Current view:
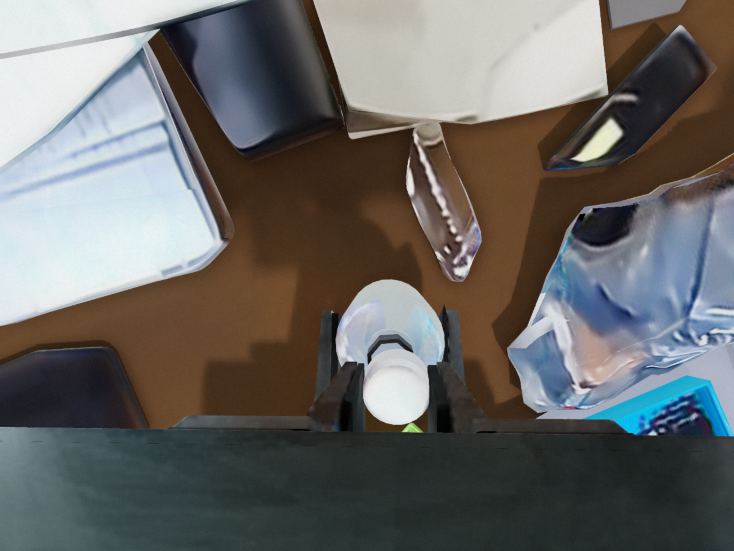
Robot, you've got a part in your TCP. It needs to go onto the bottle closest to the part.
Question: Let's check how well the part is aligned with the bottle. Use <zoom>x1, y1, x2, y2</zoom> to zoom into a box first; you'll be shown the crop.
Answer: <zoom>310, 330, 450, 470</zoom>
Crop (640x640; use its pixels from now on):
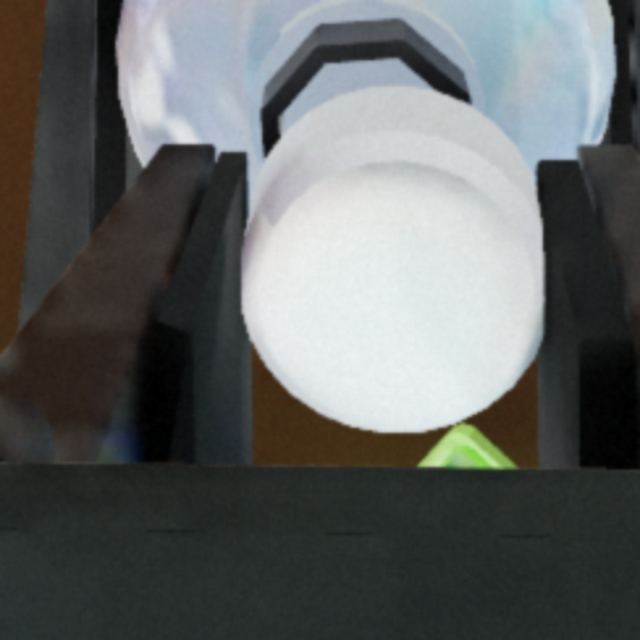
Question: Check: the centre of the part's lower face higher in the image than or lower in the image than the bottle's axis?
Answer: lower
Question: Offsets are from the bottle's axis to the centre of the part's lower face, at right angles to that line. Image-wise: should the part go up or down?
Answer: Up
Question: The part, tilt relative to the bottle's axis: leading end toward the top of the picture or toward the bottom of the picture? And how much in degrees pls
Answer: up, 5°
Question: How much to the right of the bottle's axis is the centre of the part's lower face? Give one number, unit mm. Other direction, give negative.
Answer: 2.0
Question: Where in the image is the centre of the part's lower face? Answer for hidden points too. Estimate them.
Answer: x=395, y=227
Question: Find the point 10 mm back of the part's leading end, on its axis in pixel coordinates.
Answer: x=395, y=278
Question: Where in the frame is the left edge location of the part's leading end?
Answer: x=248, y=225
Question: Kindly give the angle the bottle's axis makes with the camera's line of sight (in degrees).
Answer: 13°
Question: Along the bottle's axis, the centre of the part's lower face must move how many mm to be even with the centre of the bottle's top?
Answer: Can't tell exactly from nearly end-on: probably 0 to 5 mm. A side view would help.
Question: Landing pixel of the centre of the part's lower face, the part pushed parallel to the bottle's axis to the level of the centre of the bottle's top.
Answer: x=394, y=218
